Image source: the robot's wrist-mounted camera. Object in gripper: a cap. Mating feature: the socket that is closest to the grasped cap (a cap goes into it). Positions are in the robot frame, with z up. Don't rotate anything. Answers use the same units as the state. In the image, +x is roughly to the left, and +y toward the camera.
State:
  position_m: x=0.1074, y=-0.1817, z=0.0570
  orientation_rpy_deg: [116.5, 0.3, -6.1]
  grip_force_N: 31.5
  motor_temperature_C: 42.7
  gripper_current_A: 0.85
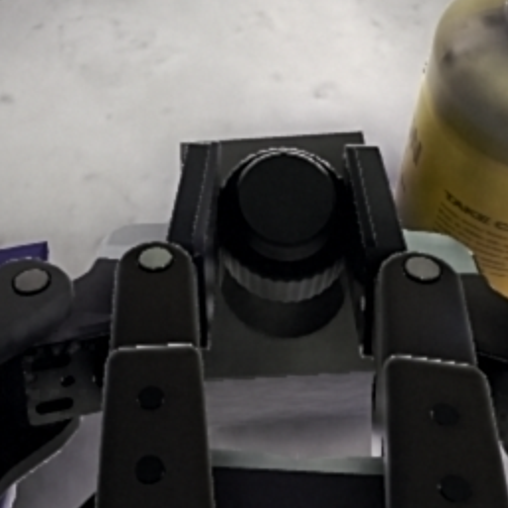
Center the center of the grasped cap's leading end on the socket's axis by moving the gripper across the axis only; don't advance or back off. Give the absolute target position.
x=0.1068, y=-0.1837, z=0.0570
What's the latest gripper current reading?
0.85 A
